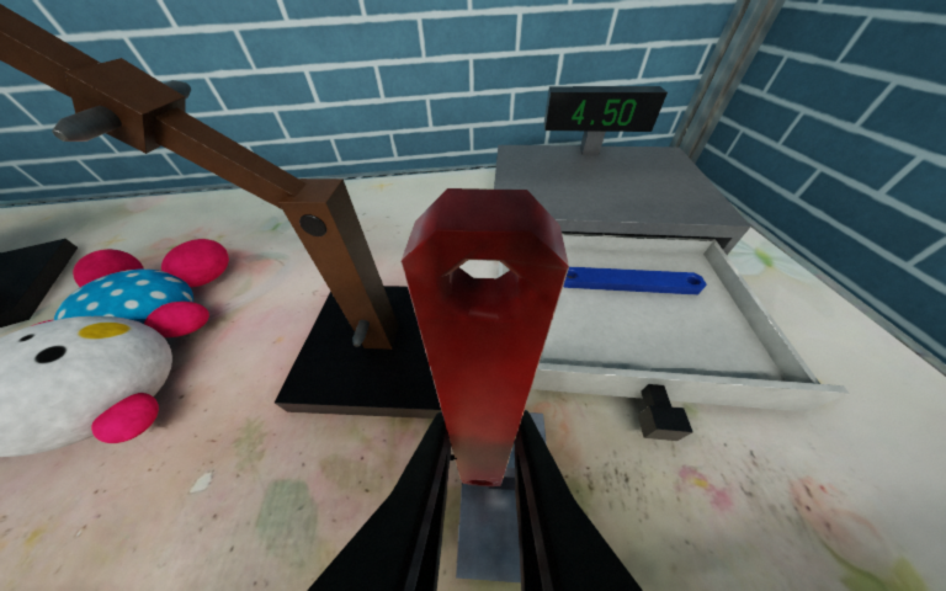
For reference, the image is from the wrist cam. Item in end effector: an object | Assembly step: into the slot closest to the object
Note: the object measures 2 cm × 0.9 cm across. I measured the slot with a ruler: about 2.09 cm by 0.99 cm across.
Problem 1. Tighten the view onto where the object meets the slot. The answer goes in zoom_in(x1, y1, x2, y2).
zoom_in(400, 370, 570, 540)
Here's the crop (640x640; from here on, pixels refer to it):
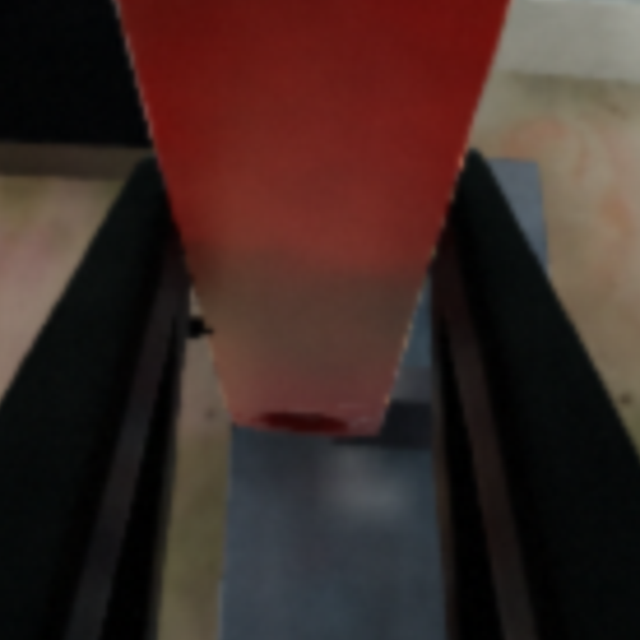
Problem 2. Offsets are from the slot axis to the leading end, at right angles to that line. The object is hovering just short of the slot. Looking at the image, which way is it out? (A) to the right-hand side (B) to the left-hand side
B
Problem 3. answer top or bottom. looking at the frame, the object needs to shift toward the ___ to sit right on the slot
bottom
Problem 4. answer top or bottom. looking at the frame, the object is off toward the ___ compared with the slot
top
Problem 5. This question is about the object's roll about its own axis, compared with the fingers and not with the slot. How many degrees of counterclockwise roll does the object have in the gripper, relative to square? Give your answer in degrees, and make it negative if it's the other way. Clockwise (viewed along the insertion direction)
-1
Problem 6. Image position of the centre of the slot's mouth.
[406, 406]
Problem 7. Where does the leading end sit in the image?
[305, 396]
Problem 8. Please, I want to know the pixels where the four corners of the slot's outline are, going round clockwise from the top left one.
[332, 362], [478, 370], [484, 453], [331, 444]
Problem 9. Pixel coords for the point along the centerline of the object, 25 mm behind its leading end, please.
[305, 356]
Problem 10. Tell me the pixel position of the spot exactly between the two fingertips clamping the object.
[306, 198]
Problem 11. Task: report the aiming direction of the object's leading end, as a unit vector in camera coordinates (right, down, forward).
[0.02, 0.67, 0.75]
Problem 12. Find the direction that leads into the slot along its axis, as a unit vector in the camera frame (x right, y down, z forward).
[0.02, 0.66, 0.75]
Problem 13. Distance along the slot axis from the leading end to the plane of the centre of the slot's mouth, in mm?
Hard to tell when looking along the axis: about 0 to 11 mm. A look from the side would settle it.
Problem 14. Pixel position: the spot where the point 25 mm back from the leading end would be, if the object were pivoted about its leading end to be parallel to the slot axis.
[304, 358]
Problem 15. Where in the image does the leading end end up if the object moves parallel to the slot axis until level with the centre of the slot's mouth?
[305, 399]
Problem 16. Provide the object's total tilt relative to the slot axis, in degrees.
1
